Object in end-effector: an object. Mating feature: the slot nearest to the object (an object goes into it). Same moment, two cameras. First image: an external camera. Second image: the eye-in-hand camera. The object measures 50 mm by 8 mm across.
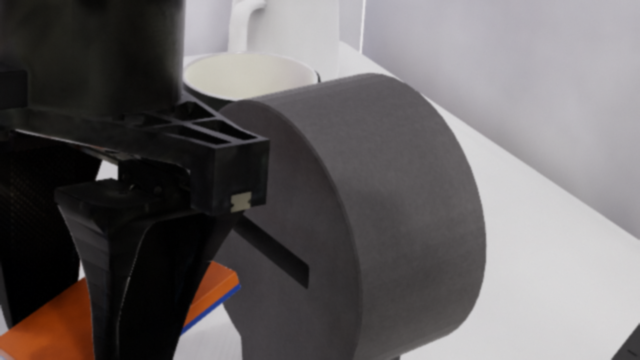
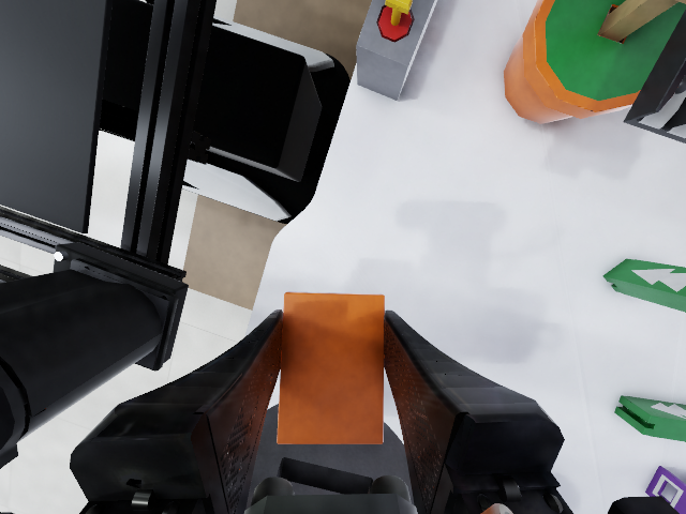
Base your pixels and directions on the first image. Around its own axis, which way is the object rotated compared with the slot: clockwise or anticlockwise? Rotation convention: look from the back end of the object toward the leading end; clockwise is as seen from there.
anticlockwise

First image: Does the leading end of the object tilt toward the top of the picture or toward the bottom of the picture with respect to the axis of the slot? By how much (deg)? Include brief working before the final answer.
Leading end at x=194, y=257
50 mm back along its center line: x=82, y=341
If it were straight, that would be at x=63, y=298
The difference has a component of 47.0 px toward the bottom of the picture
At about 3.01 px/mm, that's 47.0 / 3.01 = 15.6 mm
Its back end leans asin(15.6 / 50) = 18° that way, so its leading end points toward the top of the picture
Final answer: up, 18 degrees

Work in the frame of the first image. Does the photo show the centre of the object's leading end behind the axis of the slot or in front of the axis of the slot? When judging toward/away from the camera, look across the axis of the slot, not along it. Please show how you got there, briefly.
The first image: leading end at x=194, y=257, slot at x=268, y=246
The second image: leading end at x=330, y=439, slot at x=326, y=478
Let g be the gap along the axis, d the offset away from the first image's camera, and s the offset downward in the first image
s ≈ -4.4 mm
In the first image it looks 26.6 mm out along the axis: 0.87 g + 0.49 d = 26.6
In the second image it looks -1.8 mm across the axis (right is positive): 0.76 d - 0.65 s = -1.8
Solving: g = 34.0 mm, d = -6.1 mm
Final answer: in front
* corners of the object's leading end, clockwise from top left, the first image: x=149, y=228, x=236, y=270, x=242, y=288, x=156, y=245
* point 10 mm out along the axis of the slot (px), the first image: x=246, y=253
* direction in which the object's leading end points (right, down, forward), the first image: [0.68, -0.52, 0.52]
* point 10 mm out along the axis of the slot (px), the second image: x=329, y=463
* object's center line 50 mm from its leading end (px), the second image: x=333, y=333
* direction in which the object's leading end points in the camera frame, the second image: [-0.03, 1.00, -0.09]
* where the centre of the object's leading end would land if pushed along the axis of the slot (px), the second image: x=319, y=492
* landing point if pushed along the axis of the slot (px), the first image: x=273, y=233

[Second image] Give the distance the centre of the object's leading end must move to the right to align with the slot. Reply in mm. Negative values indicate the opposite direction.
1.9
